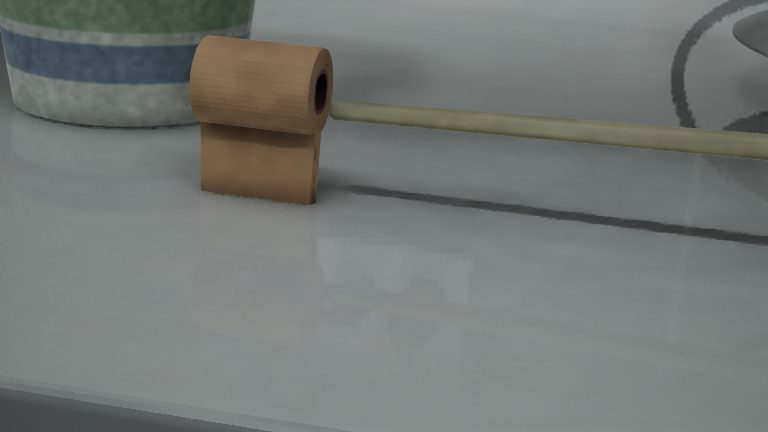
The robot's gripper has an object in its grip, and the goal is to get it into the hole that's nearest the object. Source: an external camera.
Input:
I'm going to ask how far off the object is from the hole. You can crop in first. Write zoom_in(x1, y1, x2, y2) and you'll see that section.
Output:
zoom_in(290, 40, 460, 210)
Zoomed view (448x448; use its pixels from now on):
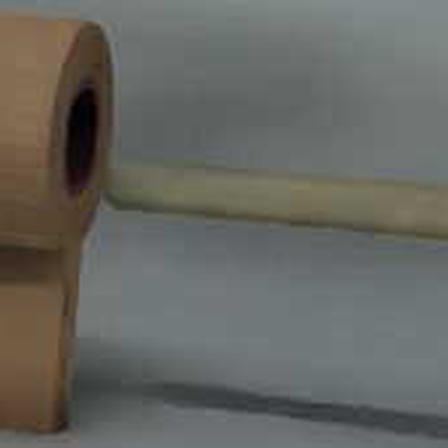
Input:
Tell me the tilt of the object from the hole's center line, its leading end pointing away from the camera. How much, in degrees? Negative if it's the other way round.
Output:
0
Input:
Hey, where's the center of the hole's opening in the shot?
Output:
(81, 136)
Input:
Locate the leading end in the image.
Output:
(110, 183)
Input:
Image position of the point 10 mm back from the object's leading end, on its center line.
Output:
(240, 194)
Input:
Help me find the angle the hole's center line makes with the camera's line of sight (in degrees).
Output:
74
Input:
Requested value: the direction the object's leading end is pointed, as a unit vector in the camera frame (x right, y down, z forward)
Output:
[-0.97, -0.10, 0.21]
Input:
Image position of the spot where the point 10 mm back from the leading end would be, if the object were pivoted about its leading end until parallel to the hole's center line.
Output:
(240, 198)
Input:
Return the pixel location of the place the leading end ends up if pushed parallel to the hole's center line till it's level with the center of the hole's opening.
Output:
(81, 180)
